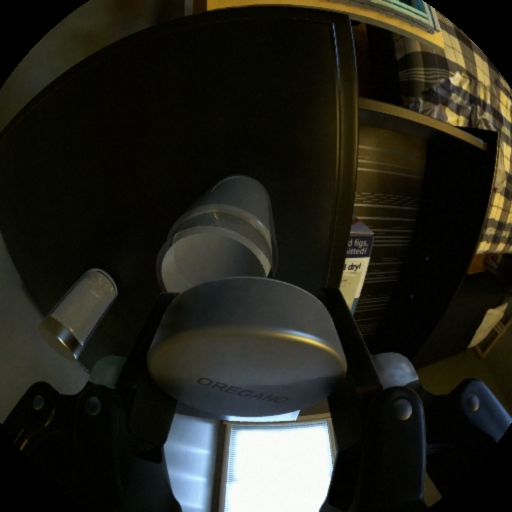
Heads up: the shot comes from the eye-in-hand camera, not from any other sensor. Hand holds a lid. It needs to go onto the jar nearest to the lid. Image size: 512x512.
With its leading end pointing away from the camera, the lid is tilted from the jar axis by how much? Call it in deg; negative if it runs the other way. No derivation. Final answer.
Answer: 0
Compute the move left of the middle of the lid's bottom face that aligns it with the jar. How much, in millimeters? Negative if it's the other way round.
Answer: 12.8
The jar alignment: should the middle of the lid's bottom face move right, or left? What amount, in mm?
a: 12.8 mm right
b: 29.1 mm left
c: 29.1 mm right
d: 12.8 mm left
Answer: d
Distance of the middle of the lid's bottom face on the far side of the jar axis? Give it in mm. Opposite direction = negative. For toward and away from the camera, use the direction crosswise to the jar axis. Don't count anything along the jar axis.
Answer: 2.1
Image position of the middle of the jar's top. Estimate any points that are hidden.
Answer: (218, 263)
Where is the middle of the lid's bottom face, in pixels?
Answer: (247, 344)
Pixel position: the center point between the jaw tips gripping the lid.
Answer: (250, 305)
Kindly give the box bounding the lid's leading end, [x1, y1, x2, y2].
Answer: [162, 275, 332, 381]
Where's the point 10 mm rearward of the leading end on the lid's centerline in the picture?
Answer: (246, 378)
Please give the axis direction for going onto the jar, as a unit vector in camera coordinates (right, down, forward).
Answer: [0.02, -0.50, 0.86]
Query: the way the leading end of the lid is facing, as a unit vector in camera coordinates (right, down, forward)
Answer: [0.00, -0.50, 0.86]
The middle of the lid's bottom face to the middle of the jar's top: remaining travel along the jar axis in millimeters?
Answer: 31.8 mm
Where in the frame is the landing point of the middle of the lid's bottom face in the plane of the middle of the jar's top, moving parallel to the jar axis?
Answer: (251, 274)
